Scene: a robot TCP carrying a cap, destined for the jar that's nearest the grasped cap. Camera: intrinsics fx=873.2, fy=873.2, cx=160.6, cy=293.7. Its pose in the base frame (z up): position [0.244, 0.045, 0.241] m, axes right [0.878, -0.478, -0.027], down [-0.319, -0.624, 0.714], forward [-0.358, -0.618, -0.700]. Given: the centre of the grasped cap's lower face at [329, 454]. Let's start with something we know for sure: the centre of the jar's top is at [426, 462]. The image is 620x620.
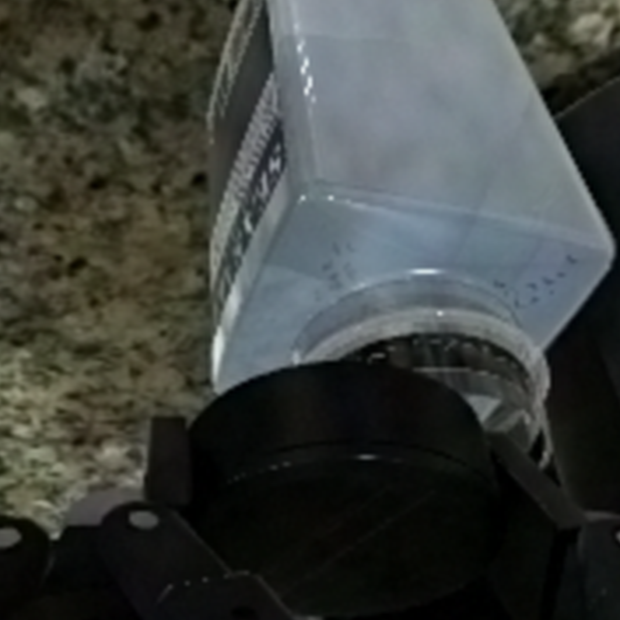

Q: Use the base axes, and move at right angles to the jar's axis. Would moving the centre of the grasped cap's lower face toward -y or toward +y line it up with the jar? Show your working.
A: Move to the right ≈ 17.9 mm, along [0.97, -0.22, 0.00]
Move further from the camera ≈ 20.4 mm, along [-0.22, -0.97, 0.00]
y: 17.9 × -0.22 + 20.4 × -0.97 = -23.7 mm
Answer: -y
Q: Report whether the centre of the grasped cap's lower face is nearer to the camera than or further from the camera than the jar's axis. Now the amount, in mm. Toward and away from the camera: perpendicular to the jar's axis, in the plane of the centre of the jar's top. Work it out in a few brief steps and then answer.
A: Leading end at [329, 454], jar at [426, 462]
Gap along the axis ≈ 8.7 mm
Pushed straight on, it lands at [324, 416]
Its miss has a component of 59.3 px nearer to the camera
Scale that way ≈ 2.9 px/mm
Offset = 59.3 / 2.9 = 20.4 mm
Answer: Nearer, 20.4 mm
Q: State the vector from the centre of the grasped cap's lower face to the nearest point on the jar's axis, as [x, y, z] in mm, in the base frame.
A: [12.9, -23.9, 0.0]
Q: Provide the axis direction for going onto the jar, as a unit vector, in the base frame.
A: [0.00, 0.00, -1.00]
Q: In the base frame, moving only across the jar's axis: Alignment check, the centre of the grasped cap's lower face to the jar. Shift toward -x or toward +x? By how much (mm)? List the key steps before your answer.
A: Move to the right ≈ 17.9 mm, along [0.97, -0.22, 0.00]
Move further from the camera ≈ 20.4 mm, along [-0.22, -0.97, 0.00]
x: 17.9 × 0.97 + 20.4 × -0.22 = 12.9 mm
Answer: +x, 12.9 mm
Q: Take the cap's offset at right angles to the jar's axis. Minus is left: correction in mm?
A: 17.9 mm
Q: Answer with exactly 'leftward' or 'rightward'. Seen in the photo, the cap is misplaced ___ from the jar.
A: leftward
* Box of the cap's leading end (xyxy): [181, 358, 482, 529]
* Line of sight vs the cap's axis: 56°
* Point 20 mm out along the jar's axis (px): [446, 552]
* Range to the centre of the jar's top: 18.9 cm
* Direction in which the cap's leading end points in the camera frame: [0.03, -0.71, 0.70]
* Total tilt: 0°
